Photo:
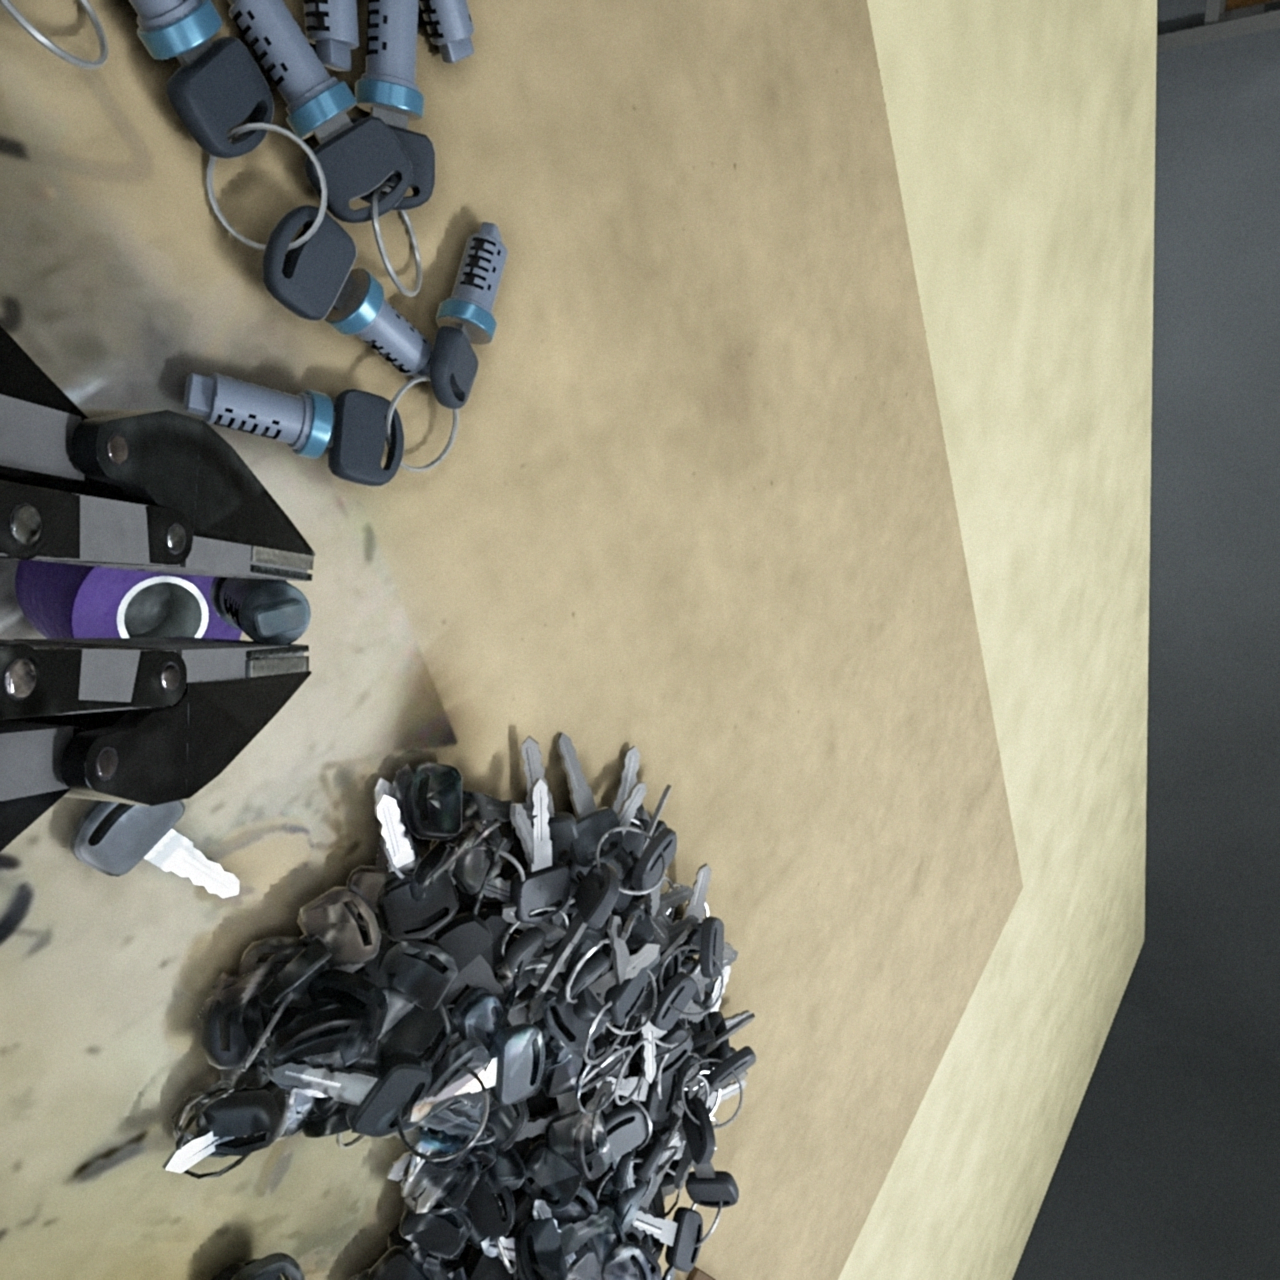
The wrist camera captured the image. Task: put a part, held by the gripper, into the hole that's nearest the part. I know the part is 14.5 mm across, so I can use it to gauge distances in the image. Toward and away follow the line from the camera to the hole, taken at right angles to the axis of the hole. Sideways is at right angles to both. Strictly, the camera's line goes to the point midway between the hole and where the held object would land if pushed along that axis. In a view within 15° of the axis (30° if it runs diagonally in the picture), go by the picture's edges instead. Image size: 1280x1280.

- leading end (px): (248, 593)
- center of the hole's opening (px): (164, 617)
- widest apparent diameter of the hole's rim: 79 px
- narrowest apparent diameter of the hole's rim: 70 px
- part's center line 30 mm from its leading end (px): (281, 618)
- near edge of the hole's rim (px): (128, 601)
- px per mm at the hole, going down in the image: 4.8
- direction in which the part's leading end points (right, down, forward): [-0.57, -0.20, 0.80]
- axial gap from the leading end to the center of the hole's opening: 15 mm
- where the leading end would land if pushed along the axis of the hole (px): (218, 580)
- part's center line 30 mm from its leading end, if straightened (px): (318, 622)
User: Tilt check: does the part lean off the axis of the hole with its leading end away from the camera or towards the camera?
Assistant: away
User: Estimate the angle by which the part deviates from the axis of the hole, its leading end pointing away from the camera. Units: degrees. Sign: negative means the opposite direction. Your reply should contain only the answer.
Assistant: 12
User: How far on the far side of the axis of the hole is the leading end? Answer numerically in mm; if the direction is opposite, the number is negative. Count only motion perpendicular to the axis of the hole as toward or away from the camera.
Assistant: 6
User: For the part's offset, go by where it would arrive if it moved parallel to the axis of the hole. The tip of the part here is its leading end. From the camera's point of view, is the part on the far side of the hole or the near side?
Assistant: The far side
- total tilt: 13 degrees
